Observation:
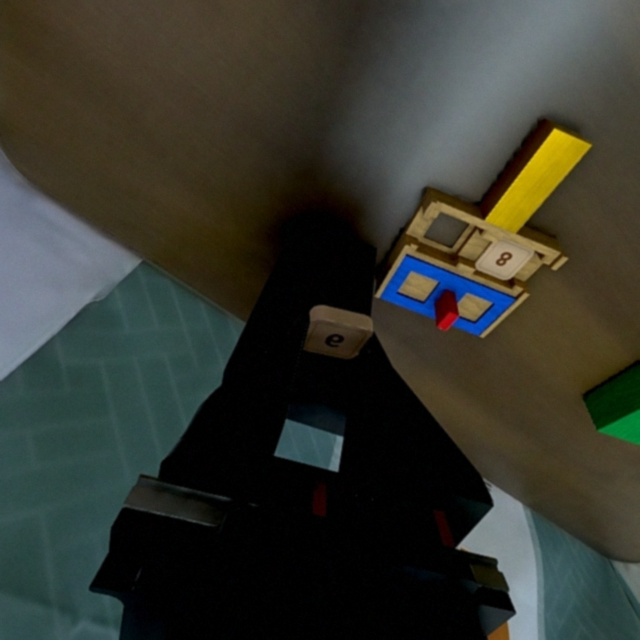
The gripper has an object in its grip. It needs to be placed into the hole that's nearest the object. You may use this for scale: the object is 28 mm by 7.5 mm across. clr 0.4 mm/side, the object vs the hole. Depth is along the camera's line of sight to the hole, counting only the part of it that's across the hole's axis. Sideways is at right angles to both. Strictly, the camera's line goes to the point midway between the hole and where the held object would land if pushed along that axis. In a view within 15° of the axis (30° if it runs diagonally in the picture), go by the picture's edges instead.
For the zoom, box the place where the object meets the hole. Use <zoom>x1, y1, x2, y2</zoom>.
<zoom>290, 280, 400, 390</zoom>
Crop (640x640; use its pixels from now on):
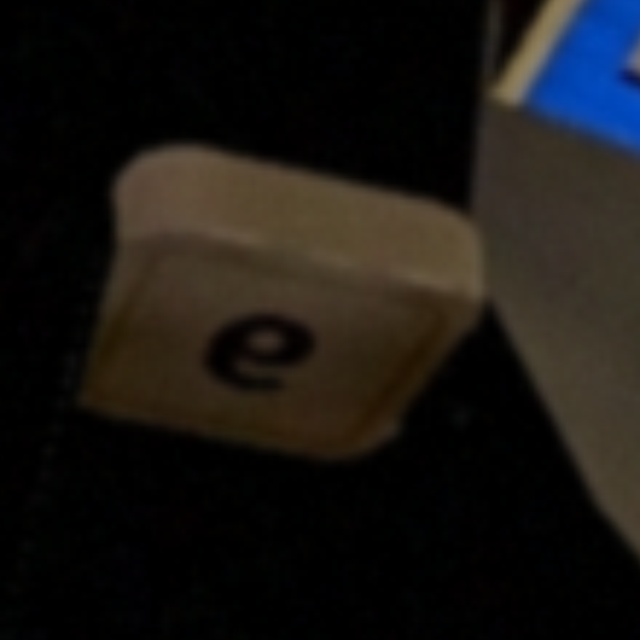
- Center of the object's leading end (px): [208, 399]
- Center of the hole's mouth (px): [213, 438]
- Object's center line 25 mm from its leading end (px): [308, 236]
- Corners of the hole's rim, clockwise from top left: [60, 346], [379, 455], [369, 532], [38, 420]
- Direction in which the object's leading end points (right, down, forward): [-0.28, 0.54, 0.79]
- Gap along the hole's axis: 1.7 mm
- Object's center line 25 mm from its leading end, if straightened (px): [312, 201]
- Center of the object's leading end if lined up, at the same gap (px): [220, 426]
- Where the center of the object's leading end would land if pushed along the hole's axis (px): [202, 411]
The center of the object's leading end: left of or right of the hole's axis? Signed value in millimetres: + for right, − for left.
-1.9
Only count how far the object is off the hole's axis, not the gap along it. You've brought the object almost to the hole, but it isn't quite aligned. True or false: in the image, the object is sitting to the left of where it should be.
True
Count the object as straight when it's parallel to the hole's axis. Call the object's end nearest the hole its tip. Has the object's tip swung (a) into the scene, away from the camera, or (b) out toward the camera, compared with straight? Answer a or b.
a
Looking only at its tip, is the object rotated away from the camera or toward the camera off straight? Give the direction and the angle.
Away from the camera, 8°
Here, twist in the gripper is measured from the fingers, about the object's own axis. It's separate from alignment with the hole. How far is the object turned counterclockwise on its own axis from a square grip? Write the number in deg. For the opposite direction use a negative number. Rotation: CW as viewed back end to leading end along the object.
6
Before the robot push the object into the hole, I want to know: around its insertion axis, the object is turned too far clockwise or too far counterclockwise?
Too far counterclockwise
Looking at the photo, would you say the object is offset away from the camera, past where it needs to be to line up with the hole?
Yes
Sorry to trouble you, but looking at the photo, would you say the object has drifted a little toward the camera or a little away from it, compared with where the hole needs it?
away
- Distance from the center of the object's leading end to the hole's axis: 2.7 mm
